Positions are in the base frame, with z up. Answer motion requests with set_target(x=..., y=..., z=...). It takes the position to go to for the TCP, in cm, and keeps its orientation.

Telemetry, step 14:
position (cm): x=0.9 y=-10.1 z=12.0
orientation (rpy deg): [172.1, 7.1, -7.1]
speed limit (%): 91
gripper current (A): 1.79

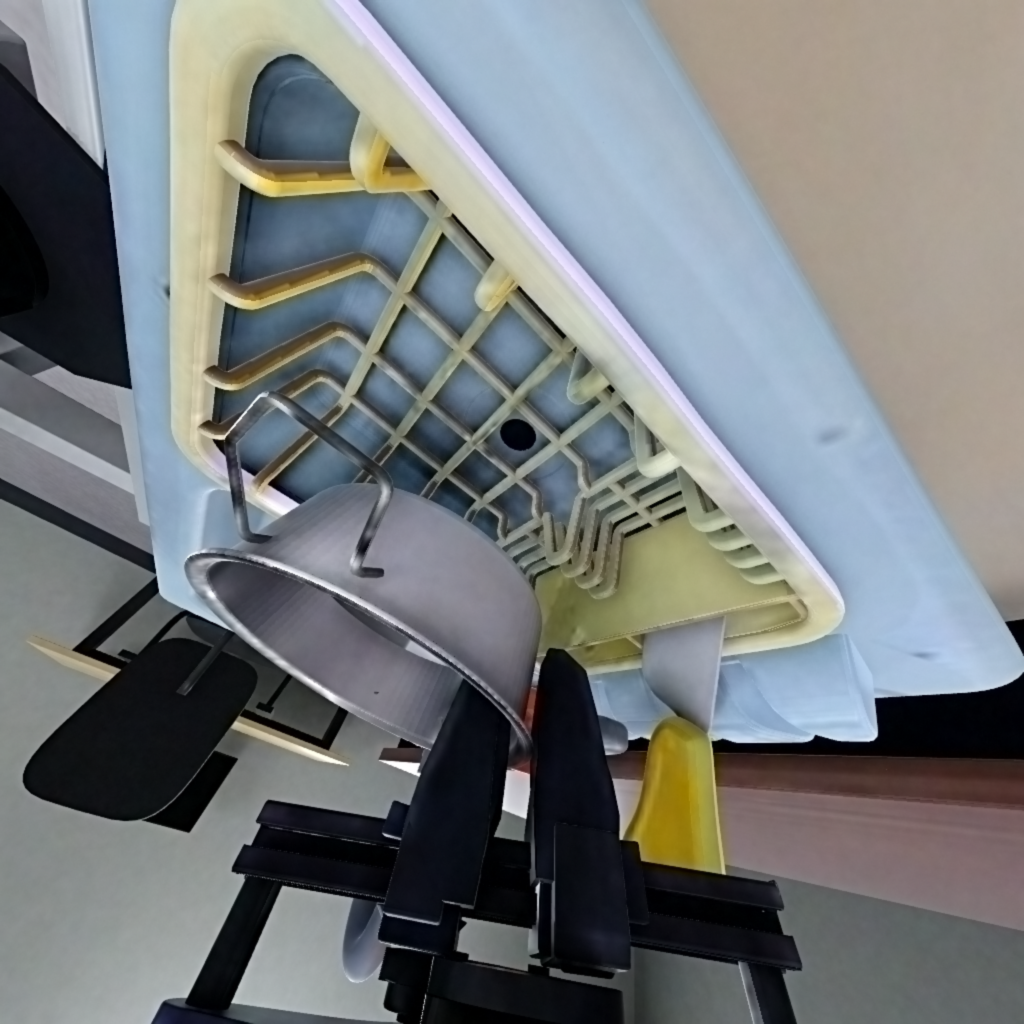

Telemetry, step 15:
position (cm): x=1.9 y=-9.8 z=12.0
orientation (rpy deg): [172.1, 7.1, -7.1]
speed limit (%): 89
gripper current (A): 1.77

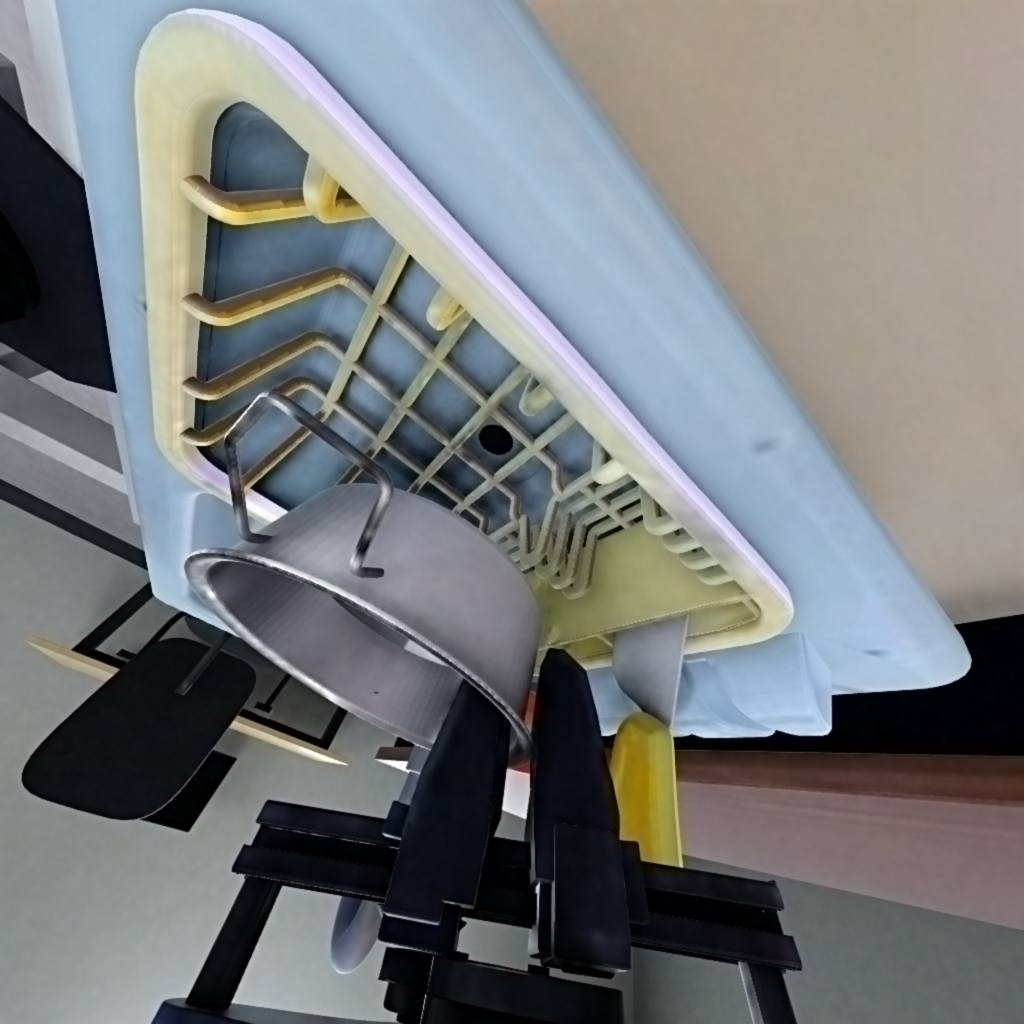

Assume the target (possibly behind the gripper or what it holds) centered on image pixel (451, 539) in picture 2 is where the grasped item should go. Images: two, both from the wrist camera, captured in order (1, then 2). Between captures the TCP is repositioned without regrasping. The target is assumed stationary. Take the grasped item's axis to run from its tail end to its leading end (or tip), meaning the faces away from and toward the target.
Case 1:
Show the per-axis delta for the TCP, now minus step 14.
x=1.0 y=0.3 z=0.0
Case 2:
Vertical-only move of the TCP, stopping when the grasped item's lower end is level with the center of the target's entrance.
set_target(x=1.9, y=-9.8, z=11.0)
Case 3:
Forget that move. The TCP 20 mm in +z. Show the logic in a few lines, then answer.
Now at x=1.9 y=-9.8 z=12.0
Move by x=0.0 y=0.0 z=2.0
x: 1.9 + 0.0 = 1.9
y: -9.8 + 0.0 = -9.8
z: 12.0 + 2.0 = 14.0
Answer: set_target(x=1.9, y=-9.8, z=14.0)
